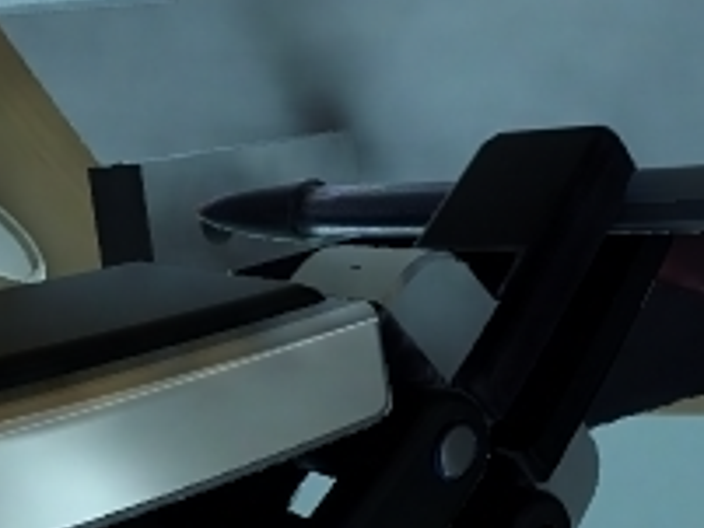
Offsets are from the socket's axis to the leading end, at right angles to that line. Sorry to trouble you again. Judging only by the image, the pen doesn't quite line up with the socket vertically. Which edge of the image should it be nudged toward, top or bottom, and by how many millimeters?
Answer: Bottom, 2.0 mm
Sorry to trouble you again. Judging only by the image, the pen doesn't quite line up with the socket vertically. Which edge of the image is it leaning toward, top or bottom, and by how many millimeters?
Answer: Top, 2.0 mm
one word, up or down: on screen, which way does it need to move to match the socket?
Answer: down
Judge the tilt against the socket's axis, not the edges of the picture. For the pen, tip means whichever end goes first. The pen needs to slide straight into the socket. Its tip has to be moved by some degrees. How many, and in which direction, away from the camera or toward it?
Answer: 7 degrees, toward the camera.
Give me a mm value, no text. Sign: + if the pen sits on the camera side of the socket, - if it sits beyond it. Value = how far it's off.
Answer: 7.7
